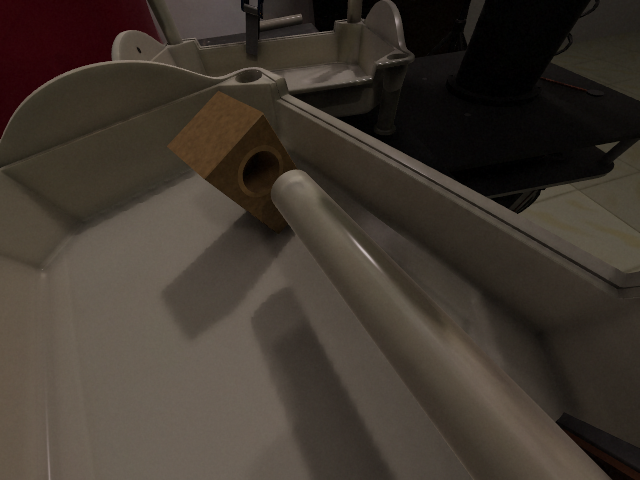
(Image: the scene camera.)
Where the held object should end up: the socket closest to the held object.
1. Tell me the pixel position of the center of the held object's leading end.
(291, 190)
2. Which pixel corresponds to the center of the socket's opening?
(262, 172)
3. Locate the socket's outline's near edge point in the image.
(246, 162)
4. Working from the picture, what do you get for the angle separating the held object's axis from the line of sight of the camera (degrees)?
43.0 degrees
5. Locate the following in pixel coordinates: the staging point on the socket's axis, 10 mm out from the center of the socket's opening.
(272, 179)
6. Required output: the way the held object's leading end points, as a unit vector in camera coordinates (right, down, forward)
[-0.53, -0.66, 0.53]
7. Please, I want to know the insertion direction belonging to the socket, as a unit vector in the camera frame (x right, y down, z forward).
[-0.72, -0.55, 0.43]
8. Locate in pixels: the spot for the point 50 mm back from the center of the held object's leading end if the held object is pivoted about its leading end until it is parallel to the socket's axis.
(358, 235)
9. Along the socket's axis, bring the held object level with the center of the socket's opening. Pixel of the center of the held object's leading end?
(267, 173)
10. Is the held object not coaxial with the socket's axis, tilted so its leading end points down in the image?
no
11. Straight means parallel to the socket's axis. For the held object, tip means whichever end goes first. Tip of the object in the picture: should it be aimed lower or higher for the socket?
lower
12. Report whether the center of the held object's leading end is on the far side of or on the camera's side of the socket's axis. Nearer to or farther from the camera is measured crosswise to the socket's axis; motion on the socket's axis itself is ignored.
far side
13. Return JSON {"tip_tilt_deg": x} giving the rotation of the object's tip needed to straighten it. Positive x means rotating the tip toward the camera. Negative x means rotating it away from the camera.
{"tip_tilt_deg": 9.0}
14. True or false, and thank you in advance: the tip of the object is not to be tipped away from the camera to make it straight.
True
